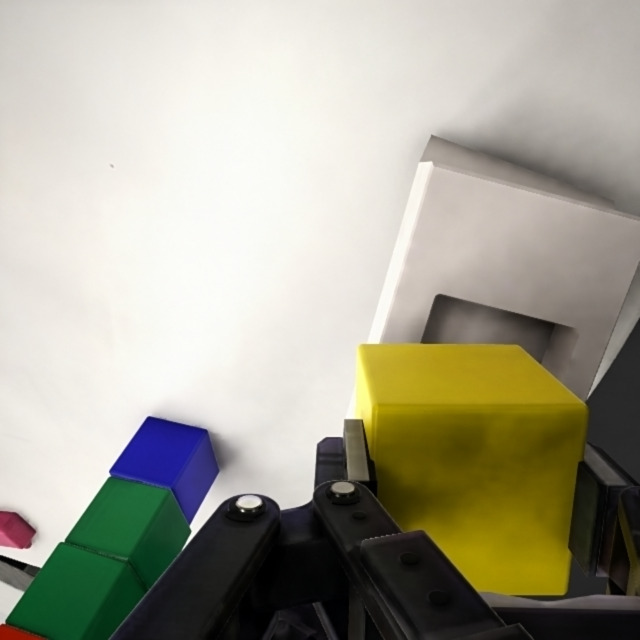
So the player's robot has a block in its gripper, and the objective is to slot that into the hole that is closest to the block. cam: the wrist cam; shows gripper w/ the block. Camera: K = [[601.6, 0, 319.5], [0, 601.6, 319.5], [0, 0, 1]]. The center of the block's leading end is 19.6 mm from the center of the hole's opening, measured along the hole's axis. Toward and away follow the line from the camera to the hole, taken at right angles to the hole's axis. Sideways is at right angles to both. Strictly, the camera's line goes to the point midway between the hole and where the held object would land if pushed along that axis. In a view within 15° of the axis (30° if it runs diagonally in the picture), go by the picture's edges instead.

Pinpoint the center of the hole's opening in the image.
(484, 381)

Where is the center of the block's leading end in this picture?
(434, 420)

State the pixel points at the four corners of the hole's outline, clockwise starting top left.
(435, 292), (581, 329), (530, 464), (392, 430)

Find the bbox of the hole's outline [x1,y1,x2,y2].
[392, 292, 581, 464]

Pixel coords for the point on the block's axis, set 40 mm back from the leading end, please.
(463, 484)

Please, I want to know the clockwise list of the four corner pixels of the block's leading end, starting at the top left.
(356, 342), (521, 343), (507, 494), (352, 492)

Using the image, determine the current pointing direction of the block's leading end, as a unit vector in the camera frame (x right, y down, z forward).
[0.01, -0.24, 0.97]

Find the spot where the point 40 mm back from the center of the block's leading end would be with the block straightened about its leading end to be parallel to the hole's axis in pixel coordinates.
(461, 485)

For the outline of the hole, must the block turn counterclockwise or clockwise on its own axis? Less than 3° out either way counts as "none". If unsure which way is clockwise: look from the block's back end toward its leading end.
clockwise

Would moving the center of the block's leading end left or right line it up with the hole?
right

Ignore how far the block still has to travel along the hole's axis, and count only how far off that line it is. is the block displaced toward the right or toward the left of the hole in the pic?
toward the left

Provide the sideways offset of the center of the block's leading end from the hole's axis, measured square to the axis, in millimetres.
21.1 mm
